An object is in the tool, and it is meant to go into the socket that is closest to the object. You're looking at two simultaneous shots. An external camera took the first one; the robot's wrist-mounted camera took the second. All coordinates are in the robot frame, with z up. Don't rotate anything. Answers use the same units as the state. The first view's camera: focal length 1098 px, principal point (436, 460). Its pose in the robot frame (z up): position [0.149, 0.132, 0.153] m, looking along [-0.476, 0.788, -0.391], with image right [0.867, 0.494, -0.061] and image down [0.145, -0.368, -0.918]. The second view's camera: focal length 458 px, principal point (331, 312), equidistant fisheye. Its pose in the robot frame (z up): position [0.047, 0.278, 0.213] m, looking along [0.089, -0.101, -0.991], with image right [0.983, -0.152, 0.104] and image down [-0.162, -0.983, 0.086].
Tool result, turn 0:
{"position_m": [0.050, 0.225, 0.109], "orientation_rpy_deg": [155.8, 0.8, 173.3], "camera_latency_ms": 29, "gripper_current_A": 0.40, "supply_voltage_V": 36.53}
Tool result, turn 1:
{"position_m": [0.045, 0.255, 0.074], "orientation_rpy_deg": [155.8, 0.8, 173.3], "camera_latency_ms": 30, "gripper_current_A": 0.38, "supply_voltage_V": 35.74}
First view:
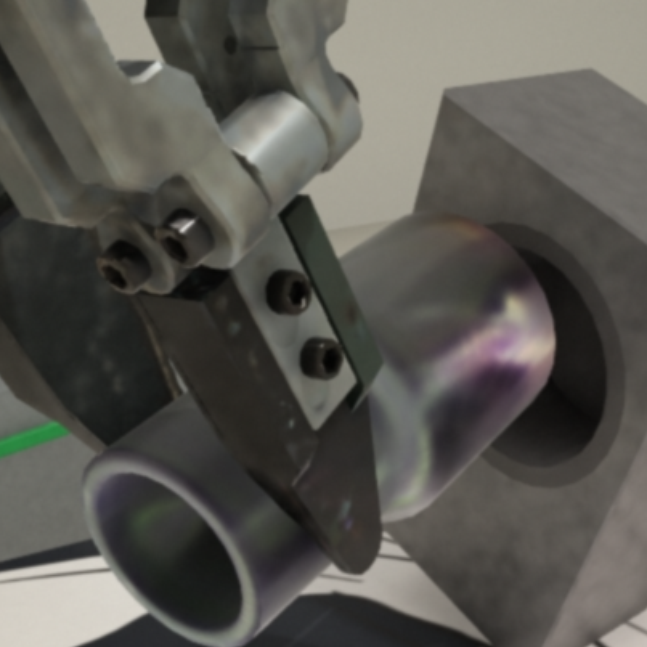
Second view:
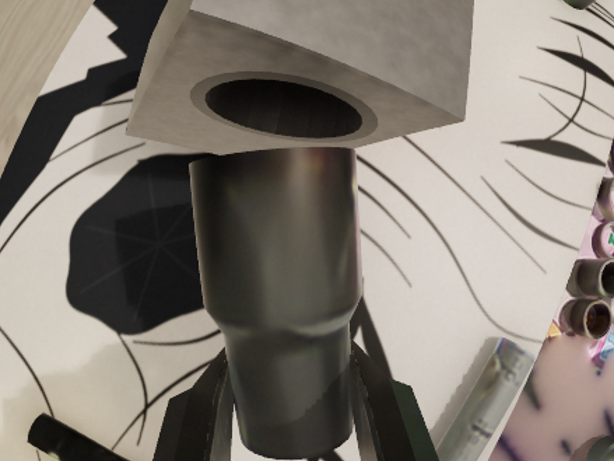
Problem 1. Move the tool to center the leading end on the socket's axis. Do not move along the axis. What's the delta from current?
[0.000, 0.000, -0.013]
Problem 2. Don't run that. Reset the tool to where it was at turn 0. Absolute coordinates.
[0.050, 0.225, 0.109]
